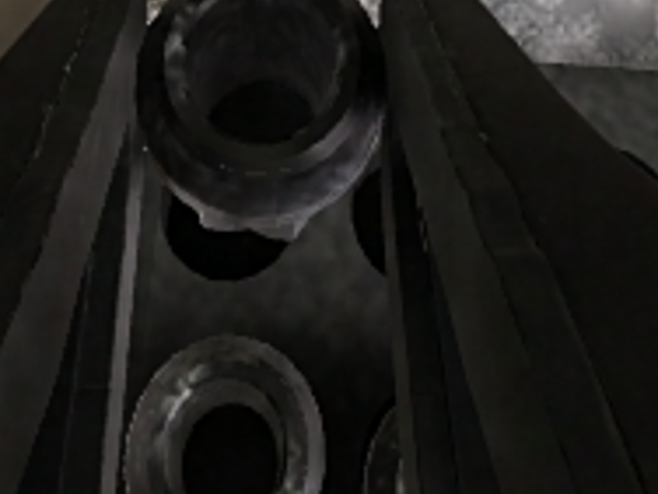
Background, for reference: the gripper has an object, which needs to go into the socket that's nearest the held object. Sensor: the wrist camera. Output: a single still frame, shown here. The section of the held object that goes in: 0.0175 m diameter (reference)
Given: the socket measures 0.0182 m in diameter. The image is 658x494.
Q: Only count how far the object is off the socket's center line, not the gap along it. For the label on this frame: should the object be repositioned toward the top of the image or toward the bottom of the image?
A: Top

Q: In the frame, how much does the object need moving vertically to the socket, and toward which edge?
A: 4.2 mm, toward the top edge

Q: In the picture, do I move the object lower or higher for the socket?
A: Move it higher in the picture.

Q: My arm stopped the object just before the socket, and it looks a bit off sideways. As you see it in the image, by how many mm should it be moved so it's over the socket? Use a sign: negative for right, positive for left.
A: +3.9 mm
